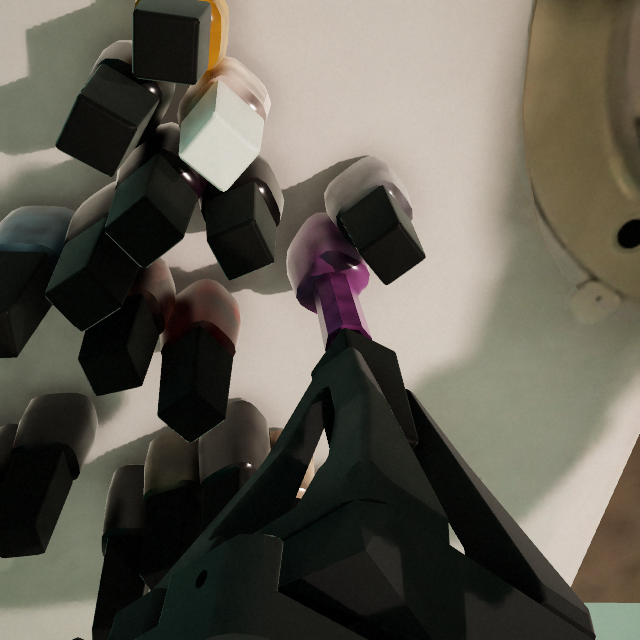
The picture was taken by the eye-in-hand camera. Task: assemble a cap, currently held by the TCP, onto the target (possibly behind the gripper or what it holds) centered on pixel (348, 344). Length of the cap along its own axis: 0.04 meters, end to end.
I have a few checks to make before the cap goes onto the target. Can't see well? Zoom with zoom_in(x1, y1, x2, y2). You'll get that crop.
zoom_in(280, 310, 390, 420)
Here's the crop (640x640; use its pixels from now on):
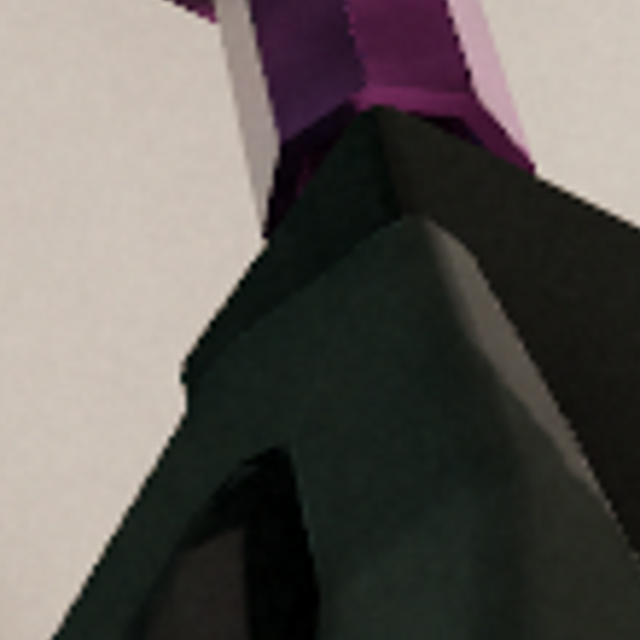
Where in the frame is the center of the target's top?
(397, 201)
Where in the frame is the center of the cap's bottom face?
(426, 314)
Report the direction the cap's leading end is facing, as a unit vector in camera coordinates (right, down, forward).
[-0.10, -0.50, 0.86]
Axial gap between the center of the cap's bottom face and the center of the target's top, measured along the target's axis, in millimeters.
8.7 mm
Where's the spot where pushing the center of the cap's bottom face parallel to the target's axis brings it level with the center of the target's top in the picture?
(403, 224)
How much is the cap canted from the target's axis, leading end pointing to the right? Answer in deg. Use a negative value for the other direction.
0
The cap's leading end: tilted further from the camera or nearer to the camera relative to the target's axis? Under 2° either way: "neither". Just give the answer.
neither
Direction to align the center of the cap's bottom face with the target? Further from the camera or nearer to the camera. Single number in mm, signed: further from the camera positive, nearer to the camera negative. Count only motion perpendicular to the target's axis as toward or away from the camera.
-1.5
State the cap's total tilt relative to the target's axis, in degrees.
0°
